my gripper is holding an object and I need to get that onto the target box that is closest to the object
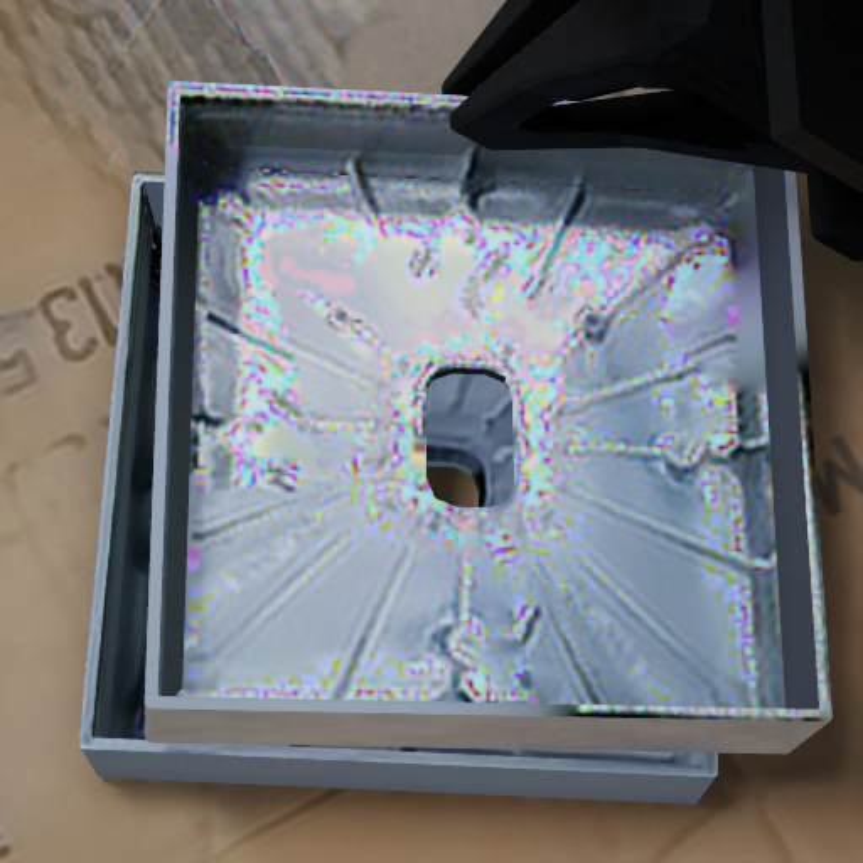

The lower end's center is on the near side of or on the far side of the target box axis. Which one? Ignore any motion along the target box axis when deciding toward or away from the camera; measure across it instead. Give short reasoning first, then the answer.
Lower end at (469, 442), target box at (412, 460)
Gap along the axis ≈ 8.1 mm
Pushed straight on, it lands at (467, 455)
Its miss has a component of 10.0 px to the far side
Scale that way ≈ 4.4 px/mm
Offset = 10.0 / 4.4 = 2.3 mm
Answer: far side
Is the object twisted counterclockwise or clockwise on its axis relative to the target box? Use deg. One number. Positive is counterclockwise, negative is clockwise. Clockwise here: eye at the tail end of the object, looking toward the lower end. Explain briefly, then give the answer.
Across its lower end, its midline runs from (157, 433) to (772, 451)
Matched to the target box, that would run from (157, 419) to (772, 465)
So it's rolled about 3° counterclockwise
Answer: 3
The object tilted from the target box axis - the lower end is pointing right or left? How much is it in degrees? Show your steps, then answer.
Lower end at (469, 442)
30 mm back along its center line: (487, 392)
If it were straight, that would be at (475, 392)
The difference has a component of 12.1 px right
At about 5.03 px/mm, that's 12.1 / 5.03 = 2.4 mm
Its tail end leans asin(2.4 / 30) = 5° that way, so its lower end points left
Answer: 5 degrees left
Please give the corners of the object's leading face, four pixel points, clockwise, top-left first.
(167, 151), (755, 176), (790, 754), (145, 743)
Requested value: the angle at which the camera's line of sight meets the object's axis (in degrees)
21
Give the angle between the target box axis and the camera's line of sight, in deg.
19
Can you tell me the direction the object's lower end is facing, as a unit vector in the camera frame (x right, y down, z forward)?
[-0.10, 0.34, 0.94]
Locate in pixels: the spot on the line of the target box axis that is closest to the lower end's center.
(413, 448)
